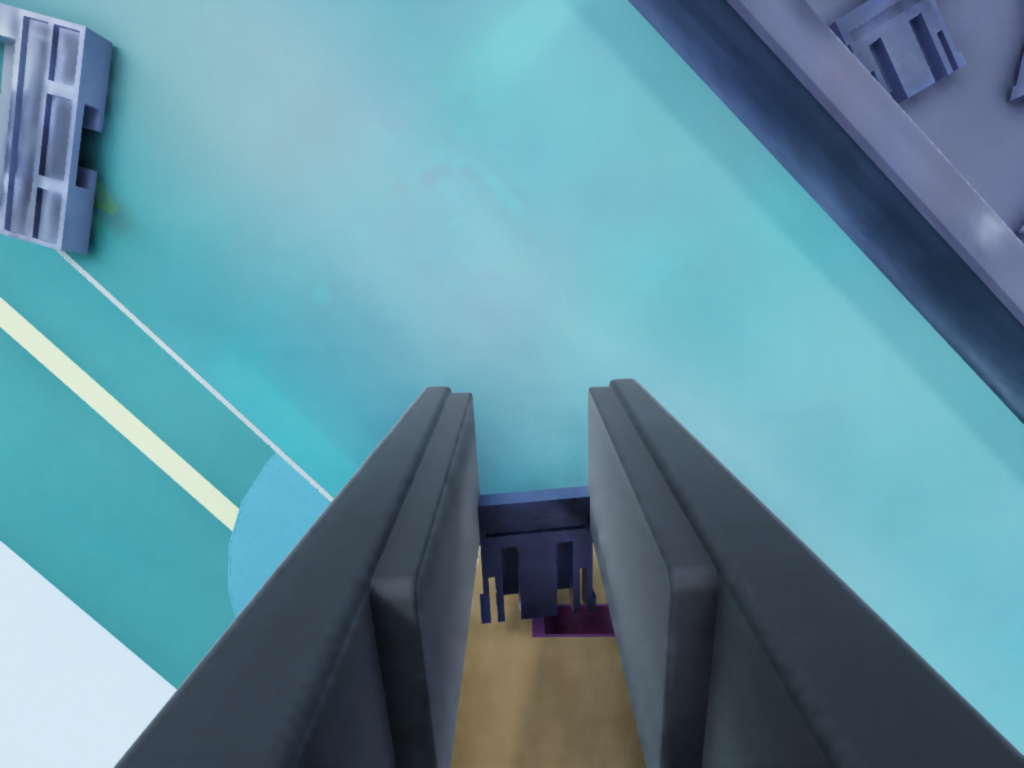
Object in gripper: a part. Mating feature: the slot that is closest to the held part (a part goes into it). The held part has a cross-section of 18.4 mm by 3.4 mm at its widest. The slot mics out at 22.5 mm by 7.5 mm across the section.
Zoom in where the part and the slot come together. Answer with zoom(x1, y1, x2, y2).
zoom(270, 268, 770, 768)
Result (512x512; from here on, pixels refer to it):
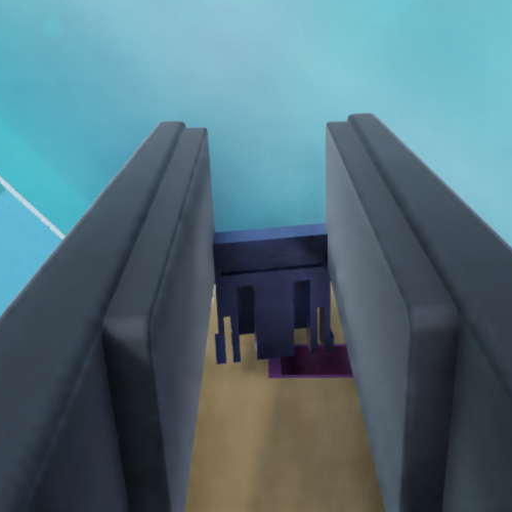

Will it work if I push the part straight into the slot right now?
No. Tilt the part's tail end 7° away from the camera, pivoting on its leading end. Roll it 8° clockwise, as seen from its tail end. Move the part 12.0 mm right and 4.4 mm away from the camera. Then push it straight in.

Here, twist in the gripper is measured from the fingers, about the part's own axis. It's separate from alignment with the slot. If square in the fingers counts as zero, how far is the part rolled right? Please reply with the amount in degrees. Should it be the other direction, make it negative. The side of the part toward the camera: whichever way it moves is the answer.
7
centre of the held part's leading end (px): (274, 350)
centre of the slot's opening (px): (348, 359)
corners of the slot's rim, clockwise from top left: (280, 346), (411, 345), (424, 374), (281, 375)
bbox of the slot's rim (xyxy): [280, 345, 424, 375]
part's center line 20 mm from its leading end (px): (270, 236)
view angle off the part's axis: 49°
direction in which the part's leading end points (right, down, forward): [0.04, 0.96, 0.27]
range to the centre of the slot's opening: 9.3 cm
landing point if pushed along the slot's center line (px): (274, 373)
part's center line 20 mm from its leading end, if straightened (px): (270, 230)
